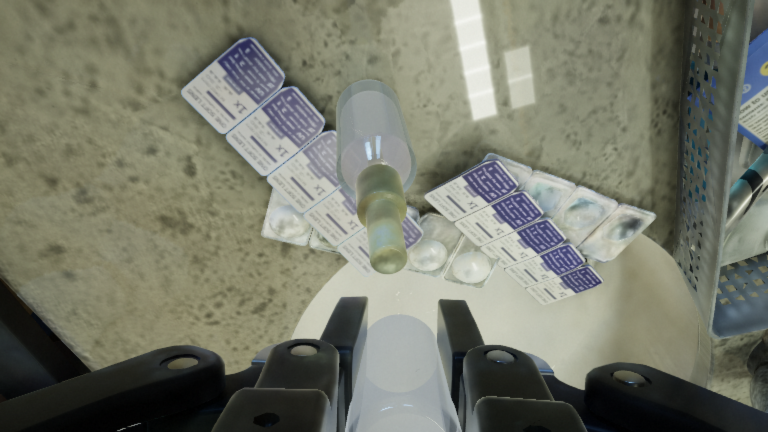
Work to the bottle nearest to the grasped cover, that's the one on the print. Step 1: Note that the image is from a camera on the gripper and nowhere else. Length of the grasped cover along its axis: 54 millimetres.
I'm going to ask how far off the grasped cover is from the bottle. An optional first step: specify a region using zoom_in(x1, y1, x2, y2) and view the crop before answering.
zoom_in(270, 142, 560, 432)
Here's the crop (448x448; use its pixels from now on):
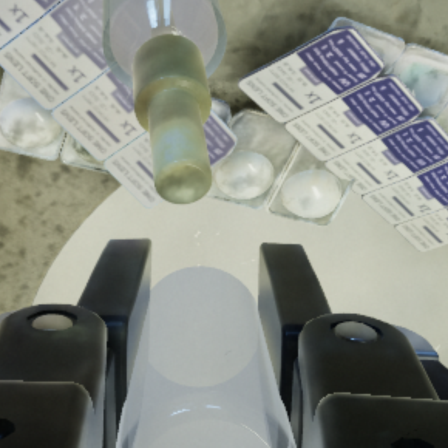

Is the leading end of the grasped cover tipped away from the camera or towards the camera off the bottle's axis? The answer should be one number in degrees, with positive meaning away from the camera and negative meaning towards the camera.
32

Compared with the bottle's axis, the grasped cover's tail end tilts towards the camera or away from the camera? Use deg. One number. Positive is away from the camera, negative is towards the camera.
-32

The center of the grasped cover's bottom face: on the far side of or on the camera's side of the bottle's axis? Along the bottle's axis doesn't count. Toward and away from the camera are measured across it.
Far side

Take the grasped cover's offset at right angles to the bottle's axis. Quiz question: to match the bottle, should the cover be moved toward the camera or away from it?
Toward it

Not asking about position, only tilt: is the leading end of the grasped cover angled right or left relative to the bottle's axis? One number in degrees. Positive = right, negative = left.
1
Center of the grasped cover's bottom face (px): (199, 326)
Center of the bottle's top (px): (184, 184)
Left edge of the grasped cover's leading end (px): (137, 333)
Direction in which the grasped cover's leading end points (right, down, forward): [0.02, -0.03, 1.00]
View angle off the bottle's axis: 39°
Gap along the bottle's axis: 3.26 cm
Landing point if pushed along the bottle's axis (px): (184, 203)
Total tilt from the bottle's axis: 32°
